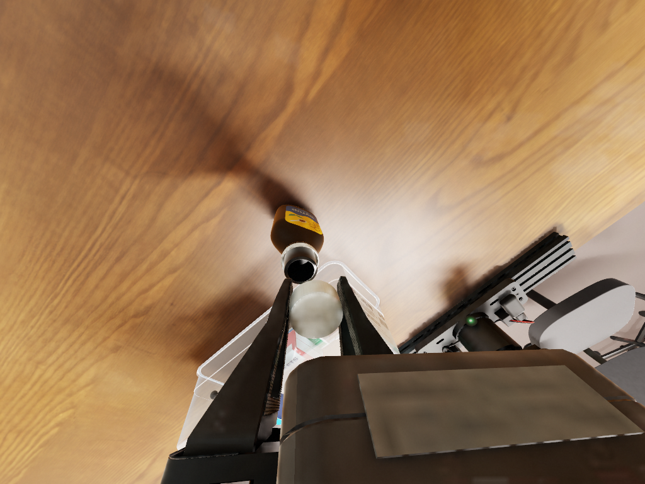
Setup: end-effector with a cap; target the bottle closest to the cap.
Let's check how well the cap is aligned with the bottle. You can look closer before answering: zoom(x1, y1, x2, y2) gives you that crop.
zoom(250, 230, 370, 350)
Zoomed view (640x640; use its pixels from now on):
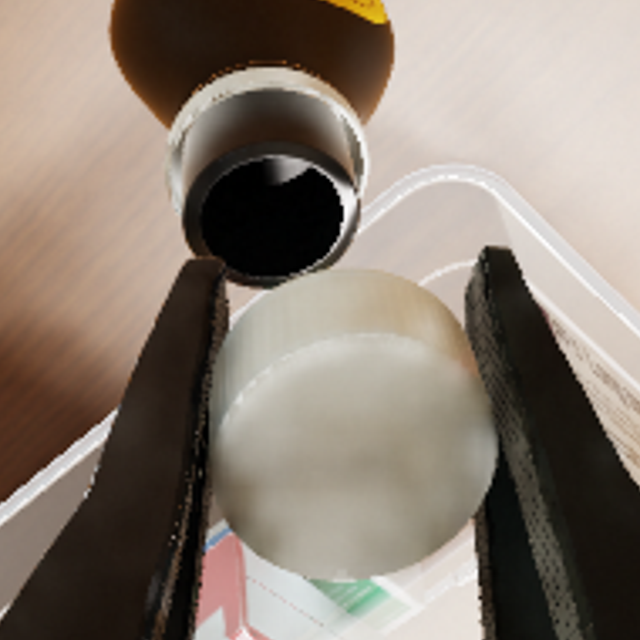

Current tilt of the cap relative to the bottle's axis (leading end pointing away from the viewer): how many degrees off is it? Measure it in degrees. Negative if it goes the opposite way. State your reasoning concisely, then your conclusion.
If it were straight, the cap would be seen about 43° from end-on
It's seen about 32° from end-on
Its tail end leans 43 - 32 = 11° toward the viewer, so its leading end points away from the viewer
=> 11

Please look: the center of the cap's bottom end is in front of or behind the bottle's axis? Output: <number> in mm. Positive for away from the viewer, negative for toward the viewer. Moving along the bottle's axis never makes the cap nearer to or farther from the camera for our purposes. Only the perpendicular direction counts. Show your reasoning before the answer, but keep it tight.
Leading end at [344, 389], bottle at [272, 219]
Gap along the axis ≈ 30.8 mm
Pushed straight on, it lands at [319, 233]
Its miss has a component of 20.8 px away from the viewer
Scale that way ≈ 5.98 px/mm
Offset = 20.8 / 5.98 = 3.5 mm
=> 3.5
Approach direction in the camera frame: [-0.15, -0.44, 0.89]
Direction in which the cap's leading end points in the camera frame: [-0.13, -0.26, 0.96]
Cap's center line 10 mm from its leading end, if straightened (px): [355, 455]
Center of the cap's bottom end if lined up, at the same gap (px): [287, 374]
